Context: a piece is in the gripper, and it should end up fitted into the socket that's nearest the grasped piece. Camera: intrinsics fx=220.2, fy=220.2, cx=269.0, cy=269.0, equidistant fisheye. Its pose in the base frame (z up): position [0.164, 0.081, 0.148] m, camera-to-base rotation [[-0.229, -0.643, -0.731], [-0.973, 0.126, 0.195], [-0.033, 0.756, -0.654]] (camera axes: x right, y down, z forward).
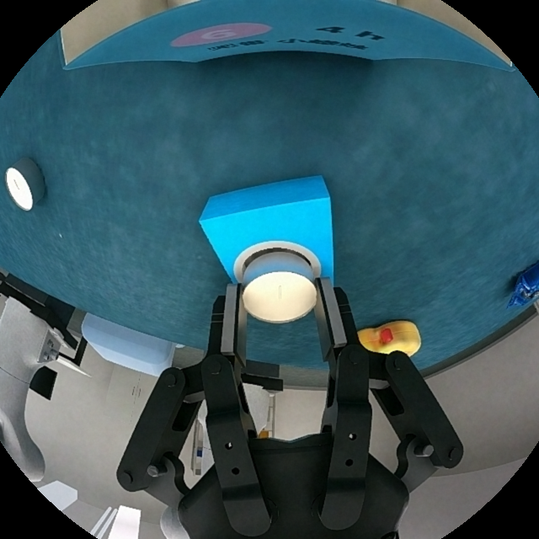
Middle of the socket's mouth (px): [277, 273]
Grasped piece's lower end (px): [278, 280]
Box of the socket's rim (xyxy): [241, 248, 313, 293]
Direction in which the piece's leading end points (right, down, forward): [-0.02, -0.63, 0.77]
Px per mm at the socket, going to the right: 1.8
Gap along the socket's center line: 4.2 mm
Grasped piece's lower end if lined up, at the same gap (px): [277, 279]
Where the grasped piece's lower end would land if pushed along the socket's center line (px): [278, 274]
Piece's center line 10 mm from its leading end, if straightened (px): [278, 295]

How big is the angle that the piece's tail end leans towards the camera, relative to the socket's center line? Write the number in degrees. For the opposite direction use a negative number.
10

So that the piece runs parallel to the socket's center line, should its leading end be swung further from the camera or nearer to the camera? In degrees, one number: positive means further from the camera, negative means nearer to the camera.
-10

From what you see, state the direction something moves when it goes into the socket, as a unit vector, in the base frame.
[0.00, 0.00, -1.00]

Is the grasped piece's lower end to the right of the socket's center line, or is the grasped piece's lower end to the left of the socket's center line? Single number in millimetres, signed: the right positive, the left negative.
0.6

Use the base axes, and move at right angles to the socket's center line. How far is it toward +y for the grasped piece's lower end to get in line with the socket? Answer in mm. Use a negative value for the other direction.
0.5

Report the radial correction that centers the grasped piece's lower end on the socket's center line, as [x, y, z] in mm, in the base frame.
[0.4, 0.5, 0.0]

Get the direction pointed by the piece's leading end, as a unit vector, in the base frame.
[-0.15, 0.09, -0.98]
